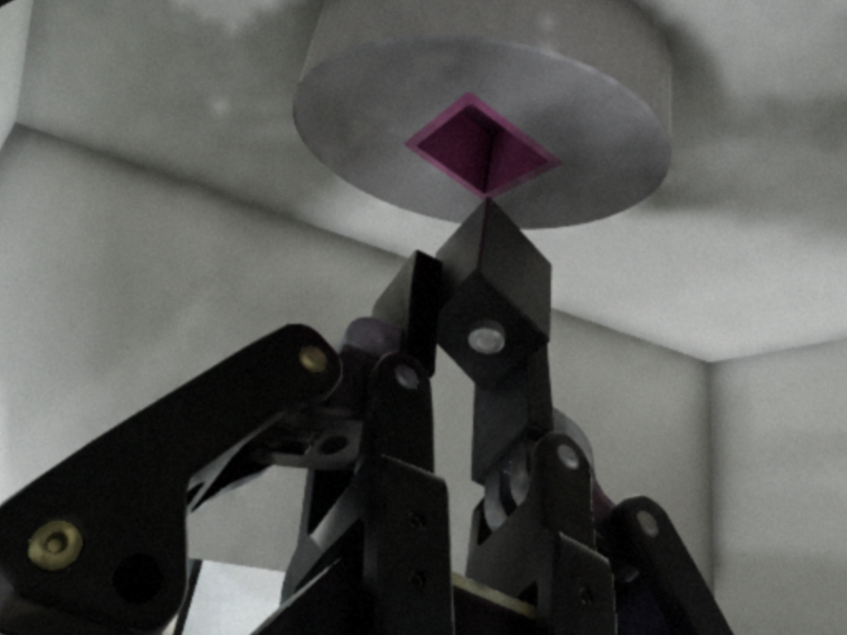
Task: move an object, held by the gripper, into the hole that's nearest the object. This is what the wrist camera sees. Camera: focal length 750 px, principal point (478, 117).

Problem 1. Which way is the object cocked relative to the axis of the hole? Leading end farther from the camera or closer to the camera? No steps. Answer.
Farther

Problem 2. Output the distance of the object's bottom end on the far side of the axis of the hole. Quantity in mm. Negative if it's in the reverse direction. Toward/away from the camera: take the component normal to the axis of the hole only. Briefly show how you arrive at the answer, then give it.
Leading end at (490, 257), hole at (478, 153)
Gap along the axis ≈ 15.4 mm
Pushed straight in, it lands at (498, 202)
Its miss has a component of 45.5 px farther from the camera
Scale that way ≈ 1.82 px/mm
Offset = 45.5 / 1.82 = 25.0 mm
=> +25.0
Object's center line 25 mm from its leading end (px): (480, 335)
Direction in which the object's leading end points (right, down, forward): [0.10, -0.53, 0.84]
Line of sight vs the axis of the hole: 62°
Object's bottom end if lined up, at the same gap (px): (468, 213)
